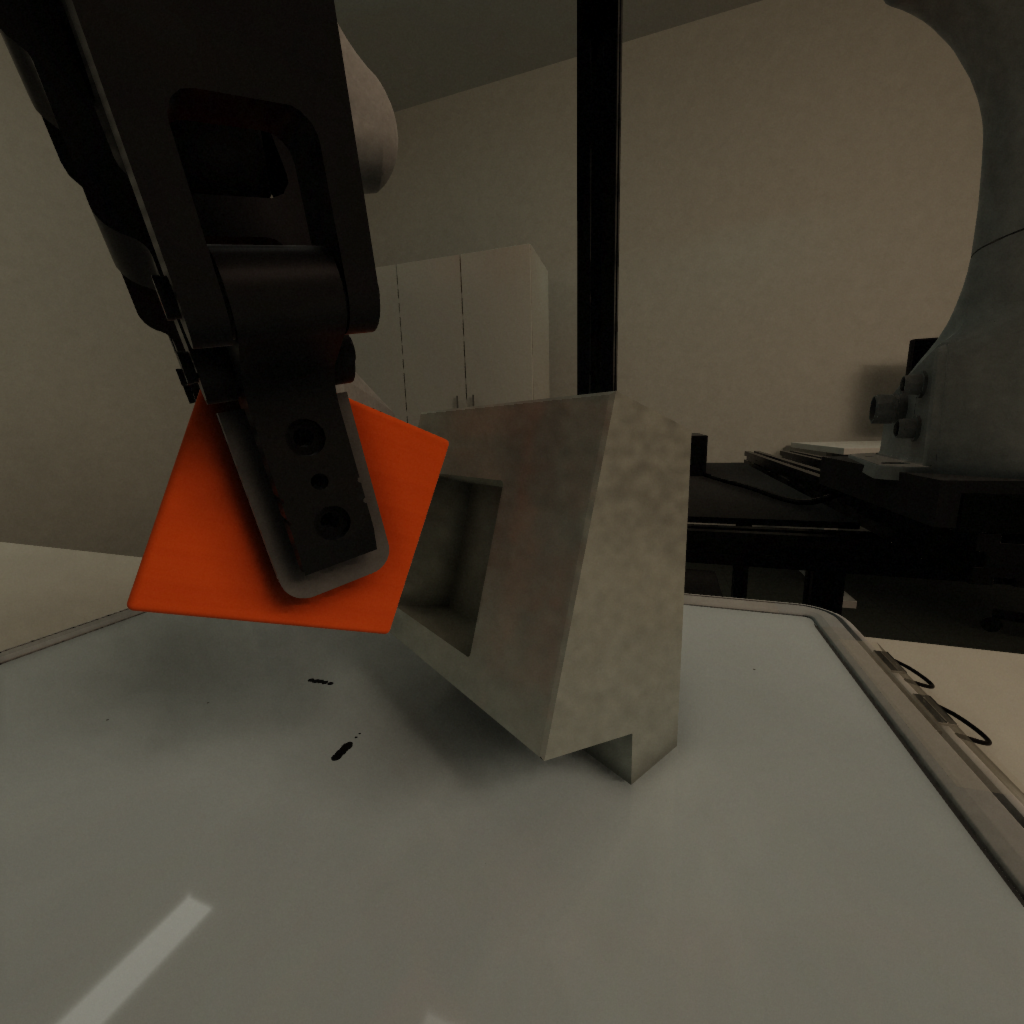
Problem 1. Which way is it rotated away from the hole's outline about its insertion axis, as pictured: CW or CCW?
CW

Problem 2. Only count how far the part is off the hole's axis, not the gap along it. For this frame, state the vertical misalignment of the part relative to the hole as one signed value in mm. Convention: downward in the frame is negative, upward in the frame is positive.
+7 mm

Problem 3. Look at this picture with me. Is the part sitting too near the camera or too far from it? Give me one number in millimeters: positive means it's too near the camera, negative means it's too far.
+3 mm

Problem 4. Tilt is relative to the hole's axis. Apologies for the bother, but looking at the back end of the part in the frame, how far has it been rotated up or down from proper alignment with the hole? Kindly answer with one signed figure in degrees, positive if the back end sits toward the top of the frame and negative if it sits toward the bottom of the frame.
+6.7°

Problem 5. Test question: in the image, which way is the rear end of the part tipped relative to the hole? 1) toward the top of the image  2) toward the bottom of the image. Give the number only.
1
